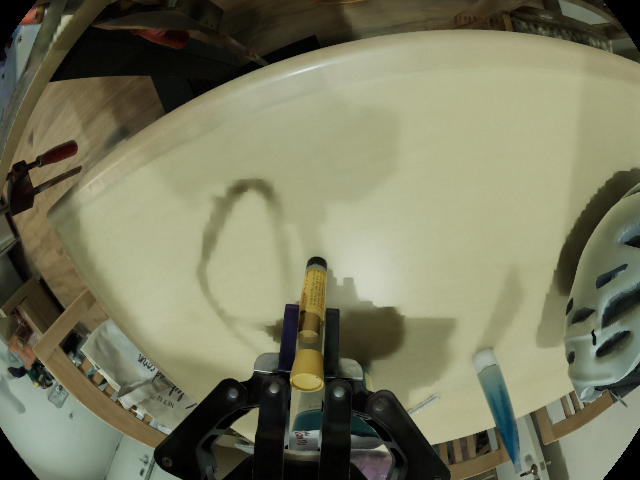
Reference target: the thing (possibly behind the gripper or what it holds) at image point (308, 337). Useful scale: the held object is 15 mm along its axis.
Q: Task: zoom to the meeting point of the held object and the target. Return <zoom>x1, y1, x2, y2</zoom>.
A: <zoom>270, 310, 370, 410</zoom>
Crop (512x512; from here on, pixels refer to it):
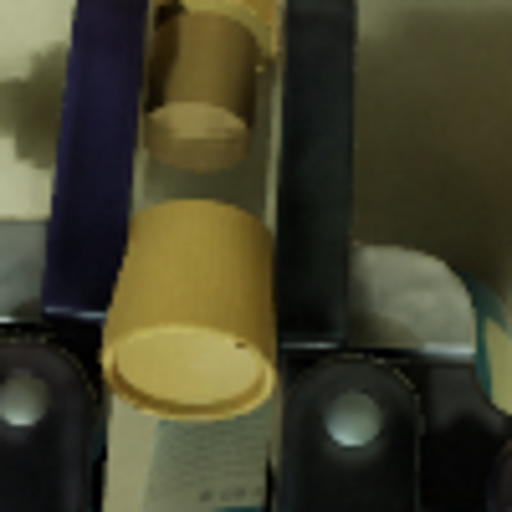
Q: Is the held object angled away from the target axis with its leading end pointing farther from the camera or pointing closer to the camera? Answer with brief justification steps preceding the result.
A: Leading end at (198, 249)
10 mm back along its center line: (191, 331)
If it were straight, that would be at (187, 338)
The difference has a component of 6.1 px closer to the camera
At about 5.19 px/mm, that's 6.1 / 5.19 = 1.2 mm
Its tail end leans asin(1.2 / 10) = 7° that way, so its leading end points farther from the camera
Answer: farther
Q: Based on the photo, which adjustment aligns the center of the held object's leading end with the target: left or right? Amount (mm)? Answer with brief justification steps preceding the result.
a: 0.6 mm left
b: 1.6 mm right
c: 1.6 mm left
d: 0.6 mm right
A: Leading end at (198, 249), target at (195, 138)
Gap along the axis ≈ 13.4 mm
Pushed straight on, it lands at (210, 141)
Its miss has a component of 15.8 px right
Scale that way ≈ 9.86 px/mm
Offset = 15.8 / 9.86 = 1.6 mm
Answer: c
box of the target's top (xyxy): [138, 103, 251, 171]
